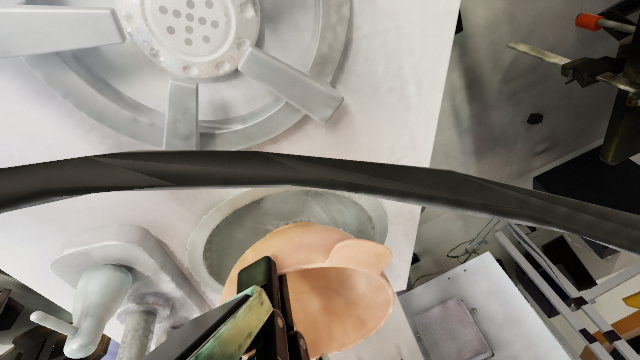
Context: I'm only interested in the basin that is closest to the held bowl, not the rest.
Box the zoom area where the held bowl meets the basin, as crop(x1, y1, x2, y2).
crop(100, 60, 400, 360)
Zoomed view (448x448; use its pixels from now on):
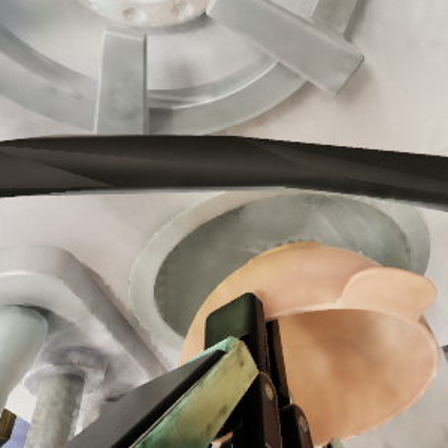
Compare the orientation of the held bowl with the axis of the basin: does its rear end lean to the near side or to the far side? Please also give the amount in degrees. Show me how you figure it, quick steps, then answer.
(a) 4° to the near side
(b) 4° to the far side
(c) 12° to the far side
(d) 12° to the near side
If it were straight, the held bowl would be seen about 56° from end-on
It's seen about 52° from end-on
Its rear end leans 56 - 52 = 4° to the near side, so its leading end points to the far side
Answer: a
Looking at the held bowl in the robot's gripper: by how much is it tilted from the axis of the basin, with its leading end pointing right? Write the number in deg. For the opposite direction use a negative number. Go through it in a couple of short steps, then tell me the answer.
Leading end at (298, 290)
50 mm back along its center line: (312, 377)
If it were straight, that would be at (315, 380)
The difference has a component of 2.4 px left
At about 2.19 px/mm, that's 2.4 / 2.19 = 1.1 mm
Its rear end leans asin(1.1 / 50) = 1° that way, so its leading end points right
Answer: 1
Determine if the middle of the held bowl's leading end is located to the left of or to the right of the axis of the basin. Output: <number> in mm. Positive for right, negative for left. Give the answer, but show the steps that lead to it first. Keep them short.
Leading end at (298, 290), basin at (290, 287)
Gap along the axis ≈ 6.6 mm
Pushed straight in, it lands at (296, 280)
Its miss has a component of 7.4 px right
Scale that way ≈ 1.8 px/mm
Offset = 7.4 / 1.8 = 4.1 mm
Answer: 4.1
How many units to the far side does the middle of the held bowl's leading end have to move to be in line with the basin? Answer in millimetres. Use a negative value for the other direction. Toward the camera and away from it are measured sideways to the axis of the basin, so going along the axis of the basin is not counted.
5.0
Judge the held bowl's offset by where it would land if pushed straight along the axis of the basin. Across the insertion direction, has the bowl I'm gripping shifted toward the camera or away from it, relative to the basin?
It has shifted toward the camera.
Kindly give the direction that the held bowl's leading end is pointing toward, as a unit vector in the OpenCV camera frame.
[-0.18, -0.60, 0.78]
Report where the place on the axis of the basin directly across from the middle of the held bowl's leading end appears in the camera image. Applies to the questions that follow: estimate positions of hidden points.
(291, 297)
